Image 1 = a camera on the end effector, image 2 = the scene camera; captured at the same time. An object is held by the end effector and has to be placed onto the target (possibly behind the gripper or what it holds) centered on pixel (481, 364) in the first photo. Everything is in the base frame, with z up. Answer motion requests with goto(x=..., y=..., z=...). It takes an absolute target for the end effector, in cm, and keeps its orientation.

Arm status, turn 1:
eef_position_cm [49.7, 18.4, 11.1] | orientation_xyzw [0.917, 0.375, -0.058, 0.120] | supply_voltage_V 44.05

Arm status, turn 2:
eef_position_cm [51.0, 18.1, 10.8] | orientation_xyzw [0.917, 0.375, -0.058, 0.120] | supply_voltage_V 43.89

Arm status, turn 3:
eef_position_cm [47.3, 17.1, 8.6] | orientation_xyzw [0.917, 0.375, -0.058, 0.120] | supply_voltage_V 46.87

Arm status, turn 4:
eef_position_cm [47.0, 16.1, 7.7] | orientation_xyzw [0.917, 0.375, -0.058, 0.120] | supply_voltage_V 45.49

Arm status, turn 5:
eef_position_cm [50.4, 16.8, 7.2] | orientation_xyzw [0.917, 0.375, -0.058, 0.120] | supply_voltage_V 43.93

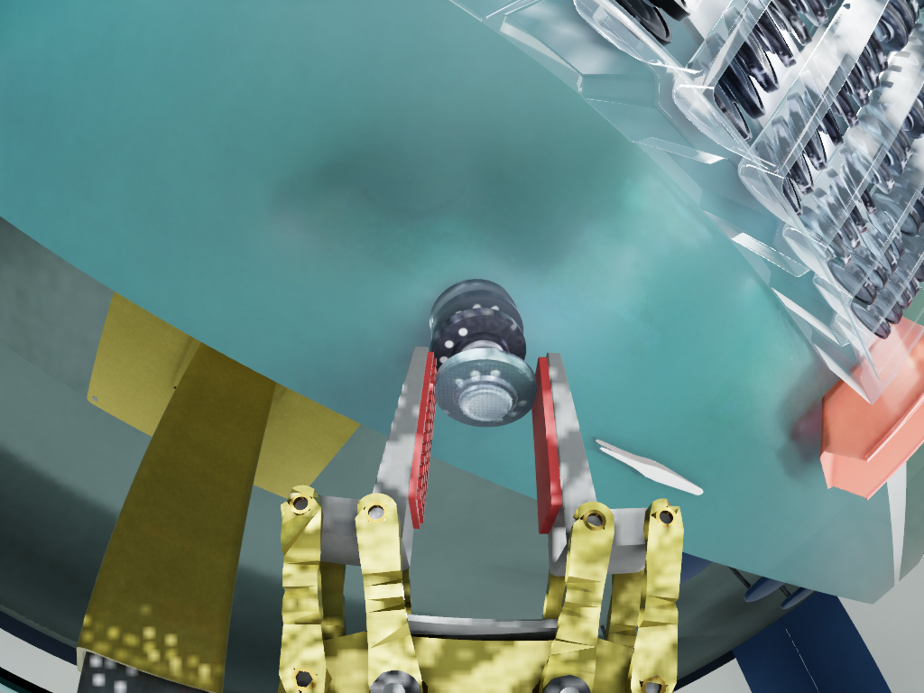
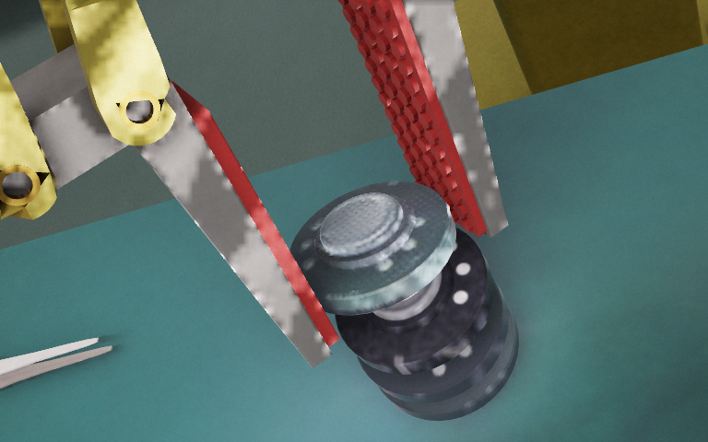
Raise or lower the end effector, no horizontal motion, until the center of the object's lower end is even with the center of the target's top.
goto(x=50.4, y=16.8, z=6.5)
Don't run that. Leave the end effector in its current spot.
goto(x=50.4, y=16.8, z=7.2)
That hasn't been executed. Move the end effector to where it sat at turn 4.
goto(x=47.0, y=16.1, z=7.7)
